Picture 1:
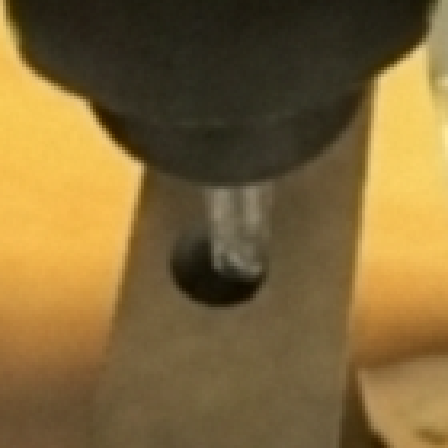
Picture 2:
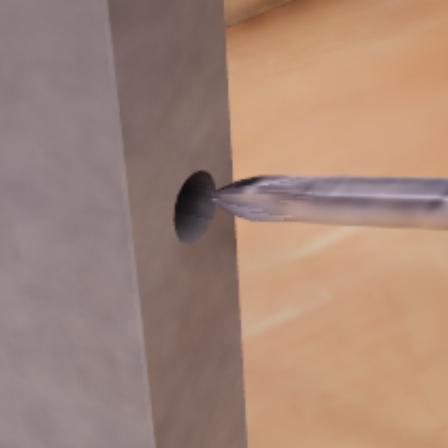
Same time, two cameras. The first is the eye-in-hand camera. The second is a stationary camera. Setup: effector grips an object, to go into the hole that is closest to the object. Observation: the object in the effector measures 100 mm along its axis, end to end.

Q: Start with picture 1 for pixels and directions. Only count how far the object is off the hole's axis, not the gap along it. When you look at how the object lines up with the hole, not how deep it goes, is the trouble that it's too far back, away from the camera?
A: No
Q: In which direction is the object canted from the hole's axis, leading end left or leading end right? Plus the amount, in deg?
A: 4.2° right
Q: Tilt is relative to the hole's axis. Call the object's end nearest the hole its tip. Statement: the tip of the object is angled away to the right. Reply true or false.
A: true
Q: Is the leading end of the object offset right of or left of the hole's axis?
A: right
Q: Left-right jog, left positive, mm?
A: 2.4 mm
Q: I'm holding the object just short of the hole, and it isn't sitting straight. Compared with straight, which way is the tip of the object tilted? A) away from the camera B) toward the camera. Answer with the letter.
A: A
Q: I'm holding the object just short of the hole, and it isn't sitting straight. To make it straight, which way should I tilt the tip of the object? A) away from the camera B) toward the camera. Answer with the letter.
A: B
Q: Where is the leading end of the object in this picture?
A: (242, 273)
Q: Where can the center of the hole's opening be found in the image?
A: (219, 261)
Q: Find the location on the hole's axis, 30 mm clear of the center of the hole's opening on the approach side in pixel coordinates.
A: (238, 86)
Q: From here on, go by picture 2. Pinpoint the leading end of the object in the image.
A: (214, 196)
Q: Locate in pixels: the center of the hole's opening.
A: (195, 208)
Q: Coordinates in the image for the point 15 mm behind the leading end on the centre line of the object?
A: (325, 200)
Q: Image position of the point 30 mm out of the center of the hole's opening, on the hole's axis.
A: (413, 256)
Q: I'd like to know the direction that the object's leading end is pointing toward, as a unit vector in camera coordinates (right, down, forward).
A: [-0.73, -0.11, 0.67]
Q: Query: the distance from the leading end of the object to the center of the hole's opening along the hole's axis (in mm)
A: 4.9
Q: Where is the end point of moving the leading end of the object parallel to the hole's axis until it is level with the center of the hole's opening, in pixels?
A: (182, 190)
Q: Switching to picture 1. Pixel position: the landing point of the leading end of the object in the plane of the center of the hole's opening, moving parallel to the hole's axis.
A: (239, 299)
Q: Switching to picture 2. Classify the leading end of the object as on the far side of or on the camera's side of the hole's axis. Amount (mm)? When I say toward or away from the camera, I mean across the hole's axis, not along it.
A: 4.1 mm to the camera's side
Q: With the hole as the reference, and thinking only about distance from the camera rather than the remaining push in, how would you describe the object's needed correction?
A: Further from the camera
